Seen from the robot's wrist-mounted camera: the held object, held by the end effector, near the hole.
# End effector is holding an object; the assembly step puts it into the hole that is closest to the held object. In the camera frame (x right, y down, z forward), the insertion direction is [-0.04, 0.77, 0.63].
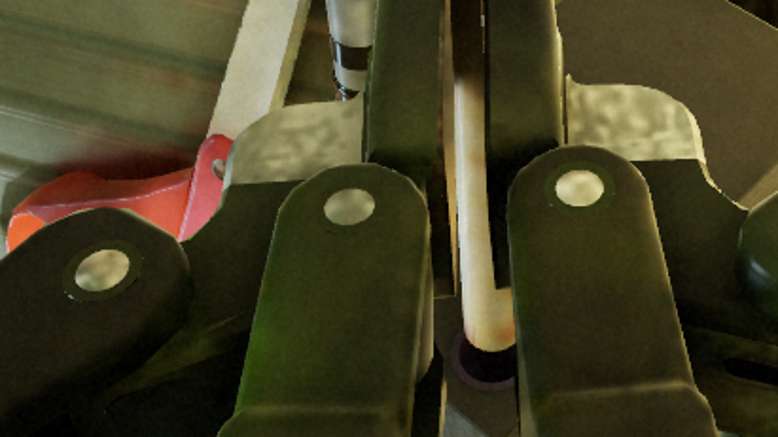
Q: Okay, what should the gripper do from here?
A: It's lined up and straight, so guide it straight in.
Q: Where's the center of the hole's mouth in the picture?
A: (492, 352)
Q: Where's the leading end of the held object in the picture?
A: (493, 328)
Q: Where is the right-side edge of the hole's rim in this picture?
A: (526, 351)
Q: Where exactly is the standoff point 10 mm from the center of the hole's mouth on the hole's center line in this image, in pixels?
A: (492, 310)
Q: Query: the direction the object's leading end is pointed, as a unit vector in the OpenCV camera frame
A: [-0.02, 0.79, 0.61]
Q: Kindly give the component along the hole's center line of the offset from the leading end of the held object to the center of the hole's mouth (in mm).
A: 6.4 mm
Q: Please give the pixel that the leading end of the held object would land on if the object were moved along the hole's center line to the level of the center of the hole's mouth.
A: (493, 354)
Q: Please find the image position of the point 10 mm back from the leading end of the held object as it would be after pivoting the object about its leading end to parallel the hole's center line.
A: (492, 283)
